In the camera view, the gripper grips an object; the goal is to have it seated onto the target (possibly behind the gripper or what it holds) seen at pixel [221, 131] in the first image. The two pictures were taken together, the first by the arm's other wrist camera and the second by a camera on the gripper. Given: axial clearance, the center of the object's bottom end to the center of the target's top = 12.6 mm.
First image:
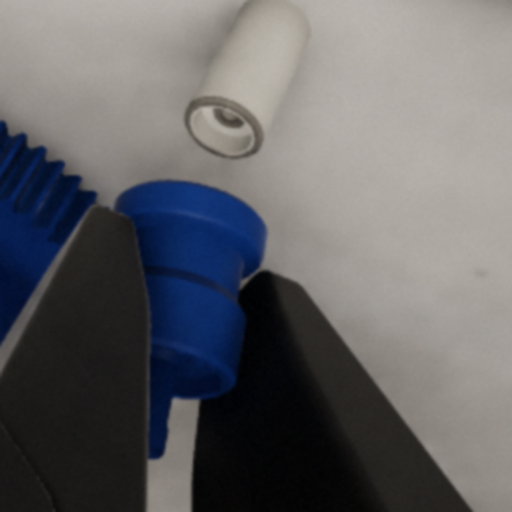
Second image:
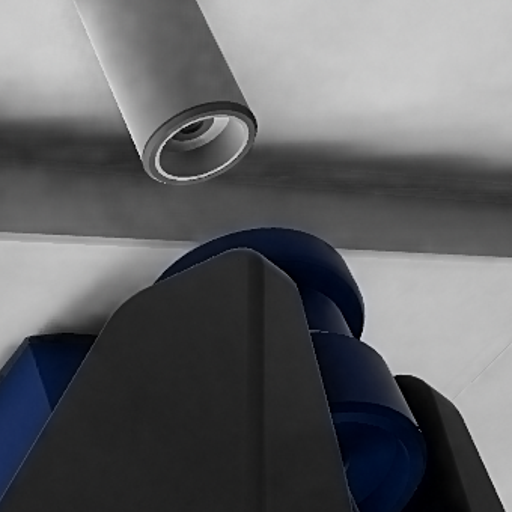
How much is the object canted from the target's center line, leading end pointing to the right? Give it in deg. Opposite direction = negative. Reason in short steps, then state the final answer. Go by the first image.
Leading end at (190, 217)
10 mm back along its center line: (170, 317)
If it were straight, that would be at (150, 301)
The difference has a component of 24.9 px to the right
At about 11.44 px/mm, that's 24.9 / 11.44 = 2.2 mm
Its back end leans asin(2.2 / 10) = 13° that way, so its leading end points to the left
=> -13
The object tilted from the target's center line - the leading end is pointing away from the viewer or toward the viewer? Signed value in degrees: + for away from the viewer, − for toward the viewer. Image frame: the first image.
-8
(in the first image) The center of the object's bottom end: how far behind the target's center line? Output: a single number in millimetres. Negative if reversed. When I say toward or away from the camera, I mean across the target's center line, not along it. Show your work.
The first image: leading end at (190, 217), target at (221, 131)
The second image: leading end at (242, 309), target at (202, 148)
Let g be the gap along the axis, d the offset away from the first image's camera, and s the offset to the right in the first image
s ≈ 1.0 mm
In the first image it looks 8.5 mm out along the axis: 0.76 g + 0.65 d = 8.5
In the second image it looks 10.5 mm out along the axis: 0.83 g - 0.32 d - 0.47 s = 10.5
Solving: g = 12.6 mm, d = -1.6 mm
=> -1.6
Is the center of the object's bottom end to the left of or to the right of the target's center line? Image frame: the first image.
right
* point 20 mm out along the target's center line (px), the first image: (146, 283)
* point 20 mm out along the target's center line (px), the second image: (315, 393)
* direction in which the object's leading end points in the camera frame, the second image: [-0.21, -0.59, 0.78]
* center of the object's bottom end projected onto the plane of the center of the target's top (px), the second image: (176, 161)
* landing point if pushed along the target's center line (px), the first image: (235, 125)
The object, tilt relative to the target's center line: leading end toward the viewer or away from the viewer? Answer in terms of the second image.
away
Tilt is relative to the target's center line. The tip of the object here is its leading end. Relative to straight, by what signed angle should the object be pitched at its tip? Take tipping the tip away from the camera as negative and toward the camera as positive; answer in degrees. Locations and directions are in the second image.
+15°
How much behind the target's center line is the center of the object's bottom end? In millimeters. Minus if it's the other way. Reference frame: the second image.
0.2
